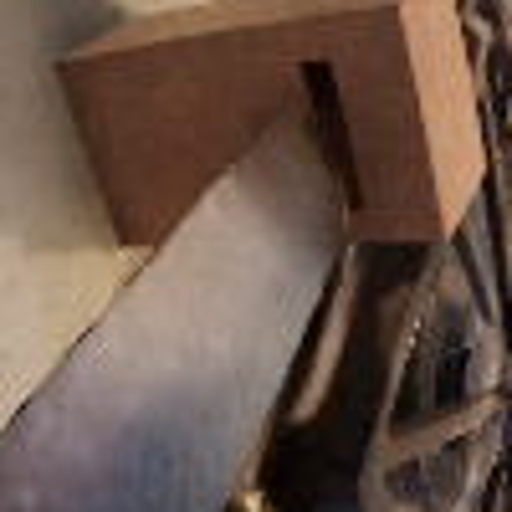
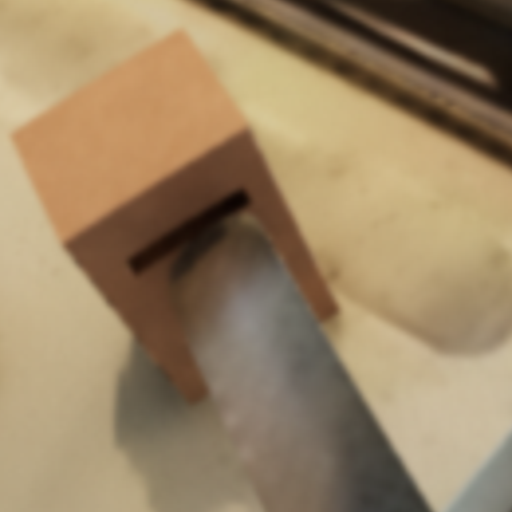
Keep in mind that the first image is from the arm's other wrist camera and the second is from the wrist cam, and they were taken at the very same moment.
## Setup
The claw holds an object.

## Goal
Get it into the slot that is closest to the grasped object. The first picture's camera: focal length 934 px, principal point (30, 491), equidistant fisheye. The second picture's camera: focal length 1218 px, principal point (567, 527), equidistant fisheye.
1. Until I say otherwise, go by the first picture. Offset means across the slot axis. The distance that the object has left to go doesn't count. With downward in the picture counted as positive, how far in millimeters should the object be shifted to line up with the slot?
-2.2 mm
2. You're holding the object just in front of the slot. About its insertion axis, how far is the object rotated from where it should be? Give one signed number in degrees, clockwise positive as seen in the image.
-13°
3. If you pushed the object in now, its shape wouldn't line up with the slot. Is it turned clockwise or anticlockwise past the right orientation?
It's turned anticlockwise past it.
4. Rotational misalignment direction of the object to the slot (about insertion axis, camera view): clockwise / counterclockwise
counterclockwise
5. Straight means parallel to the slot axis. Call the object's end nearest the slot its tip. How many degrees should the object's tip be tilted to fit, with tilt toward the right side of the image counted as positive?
8°
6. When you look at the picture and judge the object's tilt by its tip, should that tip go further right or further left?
The tip should go further right.
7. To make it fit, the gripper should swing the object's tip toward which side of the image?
Right
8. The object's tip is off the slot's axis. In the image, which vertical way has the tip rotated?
Down
